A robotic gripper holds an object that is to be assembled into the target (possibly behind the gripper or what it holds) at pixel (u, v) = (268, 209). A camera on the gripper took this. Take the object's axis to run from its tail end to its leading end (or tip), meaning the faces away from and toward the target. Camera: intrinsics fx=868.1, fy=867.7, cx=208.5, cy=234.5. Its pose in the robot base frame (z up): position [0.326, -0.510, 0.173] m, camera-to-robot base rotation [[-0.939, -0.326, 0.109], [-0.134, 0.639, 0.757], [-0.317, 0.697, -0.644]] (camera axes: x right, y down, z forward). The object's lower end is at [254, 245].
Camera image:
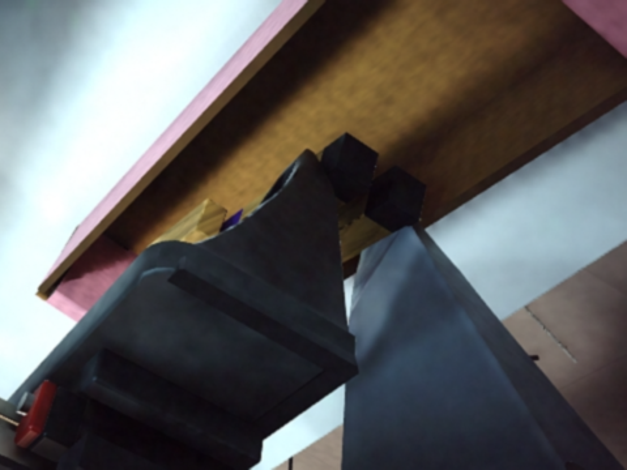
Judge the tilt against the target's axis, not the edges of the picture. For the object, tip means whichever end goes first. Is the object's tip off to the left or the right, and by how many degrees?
The left, 3°
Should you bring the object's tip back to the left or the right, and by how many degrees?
The right, 3°
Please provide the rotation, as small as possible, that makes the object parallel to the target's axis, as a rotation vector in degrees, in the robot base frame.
[8, 3, 0]
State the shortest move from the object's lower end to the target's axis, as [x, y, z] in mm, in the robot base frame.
[0.1, -2.4, 0.0]
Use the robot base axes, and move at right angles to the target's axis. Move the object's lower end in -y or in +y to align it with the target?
-y
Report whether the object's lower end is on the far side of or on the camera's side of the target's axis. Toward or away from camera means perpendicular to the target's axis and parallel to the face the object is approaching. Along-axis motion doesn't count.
far side
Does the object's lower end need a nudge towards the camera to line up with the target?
yes
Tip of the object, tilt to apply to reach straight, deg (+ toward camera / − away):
-8°
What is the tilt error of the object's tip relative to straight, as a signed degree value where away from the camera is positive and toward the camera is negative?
-8°
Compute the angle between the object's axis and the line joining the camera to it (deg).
58
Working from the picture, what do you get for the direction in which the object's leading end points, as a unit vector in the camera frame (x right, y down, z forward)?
[0.29, -0.80, 0.53]
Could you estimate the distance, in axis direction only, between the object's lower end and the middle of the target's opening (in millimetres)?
10.2
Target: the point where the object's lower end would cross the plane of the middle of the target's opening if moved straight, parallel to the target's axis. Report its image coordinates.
[266, 216]
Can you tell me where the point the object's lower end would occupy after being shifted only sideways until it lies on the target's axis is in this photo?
[256, 239]
